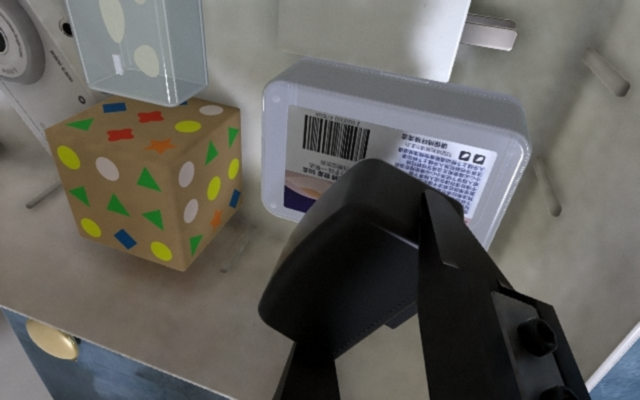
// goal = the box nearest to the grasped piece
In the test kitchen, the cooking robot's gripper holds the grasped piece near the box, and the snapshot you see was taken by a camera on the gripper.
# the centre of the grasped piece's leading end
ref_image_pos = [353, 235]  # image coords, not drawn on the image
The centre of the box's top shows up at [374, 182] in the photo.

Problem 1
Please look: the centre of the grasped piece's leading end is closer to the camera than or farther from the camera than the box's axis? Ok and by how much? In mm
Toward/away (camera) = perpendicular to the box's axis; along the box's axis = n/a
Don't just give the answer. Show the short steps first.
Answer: Leading end at [353, 235], box at [374, 182]
Gap along the axis ≈ 31.5 mm
Pushed straight on, it lands at [376, 182]
Its miss has a component of 0.7 px closer to the camera
Scale that way ≈ 2.33 px/mm
Offset = 0.7 / 2.33 = 0.3 mm
Answer: closer, 0.3 mm
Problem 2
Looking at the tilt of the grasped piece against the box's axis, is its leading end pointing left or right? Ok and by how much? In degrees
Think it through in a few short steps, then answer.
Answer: Leading end at [353, 235]
20 mm back along its center line: [339, 286]
If it were straight, that would be at [333, 282]
The difference has a component of 7.1 px right
At about 3.85 px/mm, that's 7.1 / 3.85 = 1.8 mm
Its back end leans asin(1.8 / 20) = 5° that way, so its leading end points left
Answer: left, 5°
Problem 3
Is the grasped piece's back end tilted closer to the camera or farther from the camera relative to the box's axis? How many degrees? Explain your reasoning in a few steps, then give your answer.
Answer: Leading end at [353, 235]
20 mm back along its center line: [339, 286]
If it were straight, that would be at [333, 282]
The difference has a component of 1.7 px farther from the camera
At about 2.57 px/mm, that's 1.7 / 2.57 = 0.7 mm
Its back end leans asin(0.7 / 20) = 2° that way, so its leading end points closer to the camera
Answer: farther, 2°
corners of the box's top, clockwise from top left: [259, 76], [540, 137], [476, 277], [259, 213]
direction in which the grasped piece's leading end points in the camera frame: [0.24, -0.60, 0.76]
